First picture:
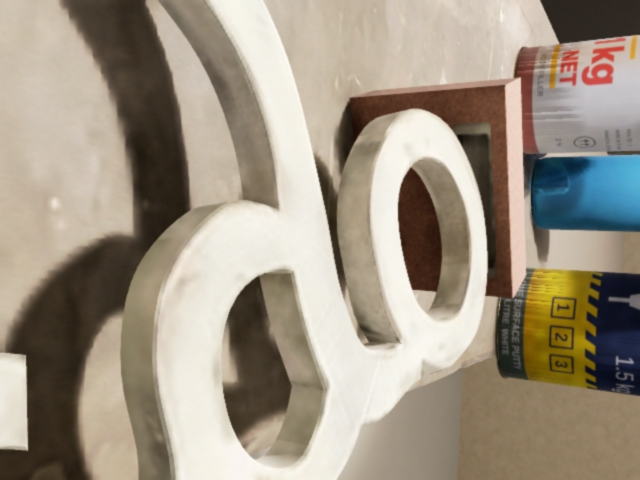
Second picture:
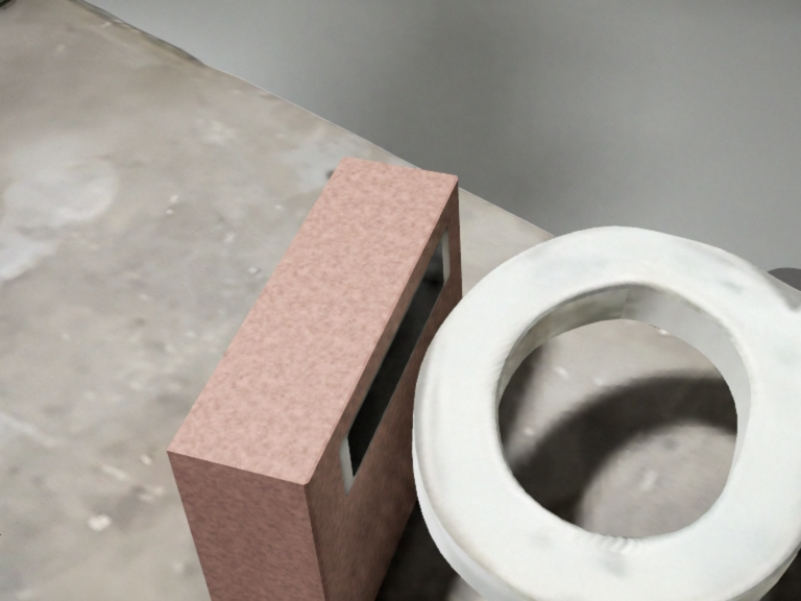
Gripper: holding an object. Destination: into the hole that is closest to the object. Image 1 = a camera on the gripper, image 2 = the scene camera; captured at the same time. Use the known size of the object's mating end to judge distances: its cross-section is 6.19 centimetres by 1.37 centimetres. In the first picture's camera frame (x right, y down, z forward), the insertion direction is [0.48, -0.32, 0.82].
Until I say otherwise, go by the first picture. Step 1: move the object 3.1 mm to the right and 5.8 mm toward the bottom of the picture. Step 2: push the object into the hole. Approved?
No. Swing the object's rear end 6 degrees to the right and 6 degrees toward the top of the picture, pivoting on its leading end. Twist it 10 degrees clockwise, as seen from its rear end. Then make that move, and guide it straight in.
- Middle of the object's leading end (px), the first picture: [465, 193]
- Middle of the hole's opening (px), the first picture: [475, 203]
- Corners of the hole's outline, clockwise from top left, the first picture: [455, 134], [488, 133], [494, 268], [463, 266]
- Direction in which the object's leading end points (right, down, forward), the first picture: [0.56, -0.40, 0.72]
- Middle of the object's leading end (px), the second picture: [418, 385]
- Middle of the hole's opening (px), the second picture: [399, 352]
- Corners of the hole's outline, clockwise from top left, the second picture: [441, 239], [444, 283], [353, 479], [347, 435]
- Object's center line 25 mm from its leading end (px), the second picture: [529, 409]
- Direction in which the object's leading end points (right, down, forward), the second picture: [-0.97, -0.21, 0.13]
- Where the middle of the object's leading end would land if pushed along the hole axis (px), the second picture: [391, 378]
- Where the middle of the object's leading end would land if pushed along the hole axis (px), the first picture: [469, 189]
